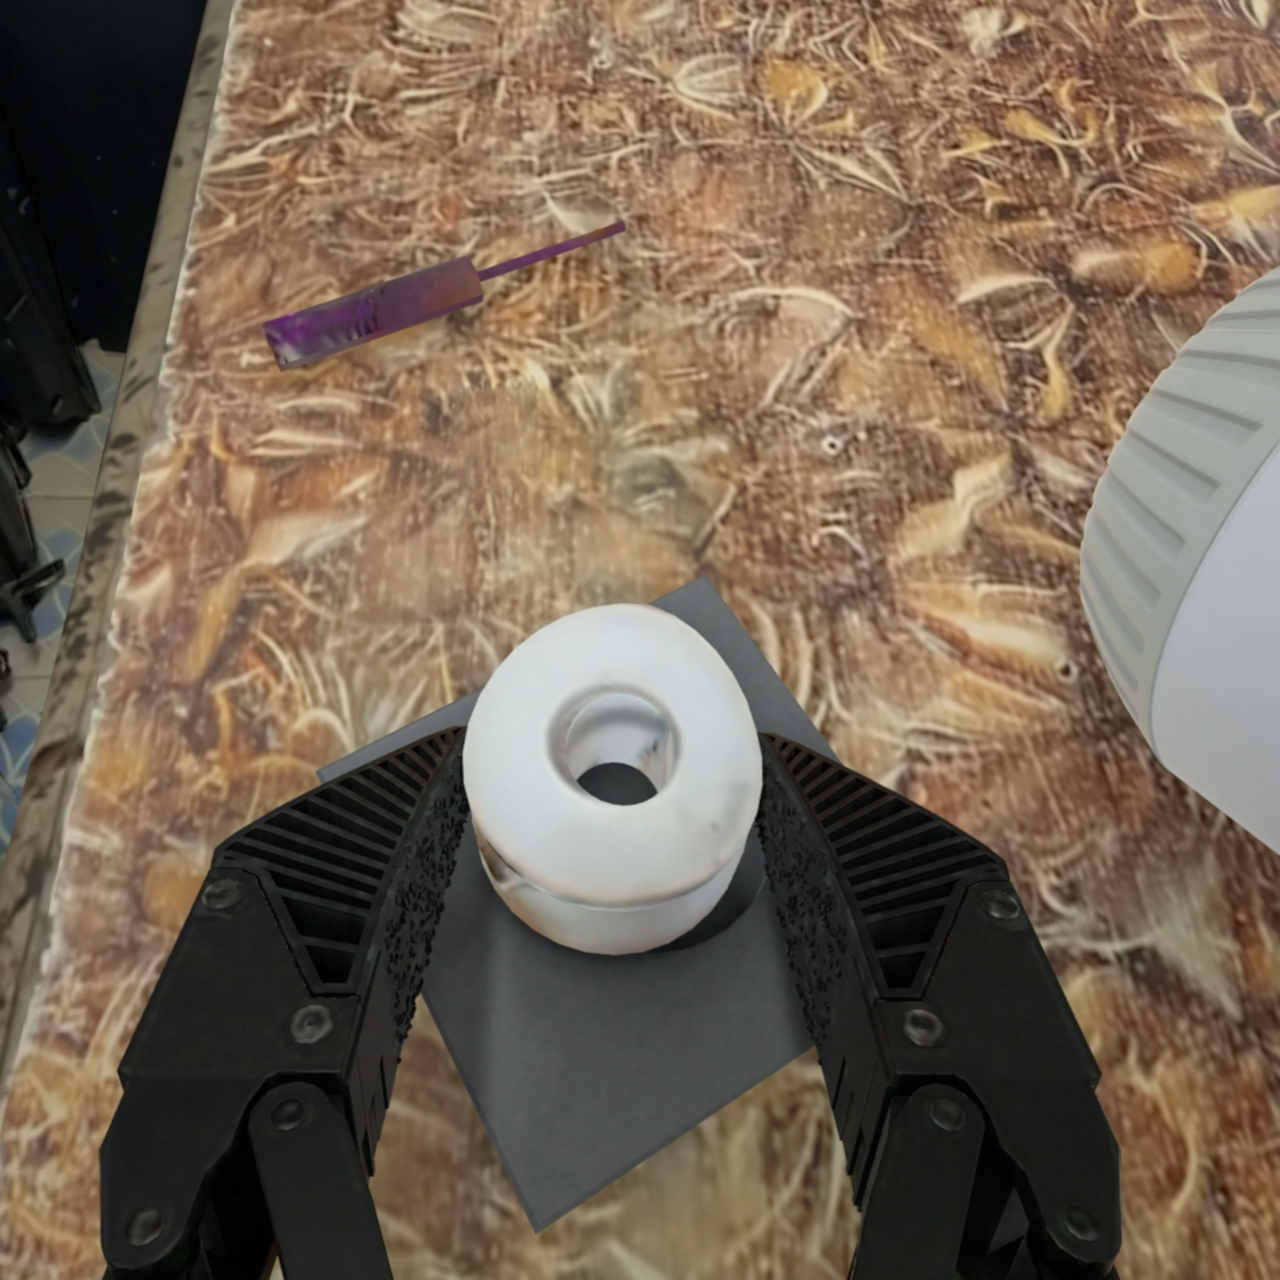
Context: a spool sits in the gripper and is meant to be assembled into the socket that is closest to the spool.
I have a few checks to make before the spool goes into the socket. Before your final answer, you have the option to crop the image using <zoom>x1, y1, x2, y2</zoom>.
<zoom>290, 520, 840, 1070</zoom>
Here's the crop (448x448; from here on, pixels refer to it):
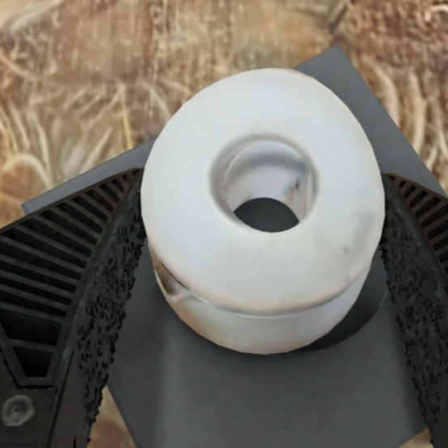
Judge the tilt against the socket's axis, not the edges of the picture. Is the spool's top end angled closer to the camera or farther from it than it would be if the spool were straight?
It's angled farther from the camera.
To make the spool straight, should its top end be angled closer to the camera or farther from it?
It should be angled closer to the camera.
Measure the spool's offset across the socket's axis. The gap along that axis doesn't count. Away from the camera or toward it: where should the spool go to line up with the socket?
Away from it
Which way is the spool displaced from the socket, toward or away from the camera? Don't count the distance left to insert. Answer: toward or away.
toward
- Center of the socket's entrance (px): [294, 234]
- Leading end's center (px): [264, 234]
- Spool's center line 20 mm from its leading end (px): [268, 201]
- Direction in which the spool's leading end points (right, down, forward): [-0.06, 0.50, 0.87]
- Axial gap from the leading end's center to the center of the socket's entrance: 5.4 mm
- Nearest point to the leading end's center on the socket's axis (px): [295, 227]
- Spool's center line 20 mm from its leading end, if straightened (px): [266, 204]
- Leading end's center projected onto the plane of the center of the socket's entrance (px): [264, 241]
